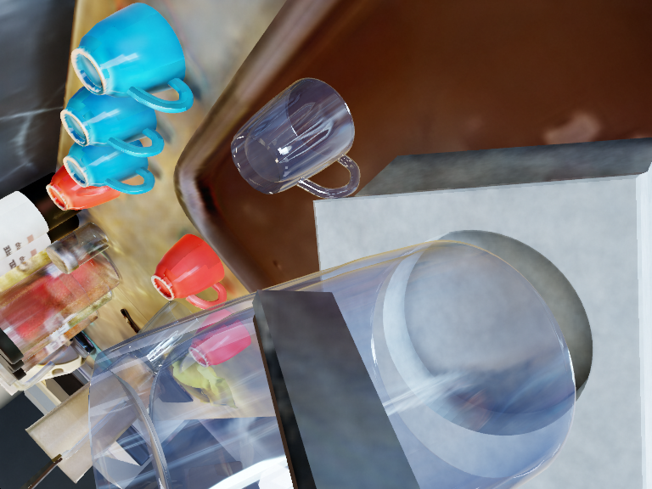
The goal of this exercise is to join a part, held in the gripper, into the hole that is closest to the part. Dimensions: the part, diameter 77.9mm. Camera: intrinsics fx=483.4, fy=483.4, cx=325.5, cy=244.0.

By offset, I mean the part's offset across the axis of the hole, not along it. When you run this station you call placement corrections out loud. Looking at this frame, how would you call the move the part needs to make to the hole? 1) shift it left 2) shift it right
1
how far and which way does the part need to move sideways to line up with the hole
6.1 mm left
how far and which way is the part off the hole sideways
6.1 mm right
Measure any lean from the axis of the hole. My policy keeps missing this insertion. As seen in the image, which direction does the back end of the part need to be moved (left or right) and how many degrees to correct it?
Right, 15 degrees
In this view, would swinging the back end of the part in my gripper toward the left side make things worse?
Yes
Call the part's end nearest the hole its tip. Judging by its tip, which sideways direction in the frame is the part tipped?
Right
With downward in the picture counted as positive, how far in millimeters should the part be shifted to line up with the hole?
+3.8 mm
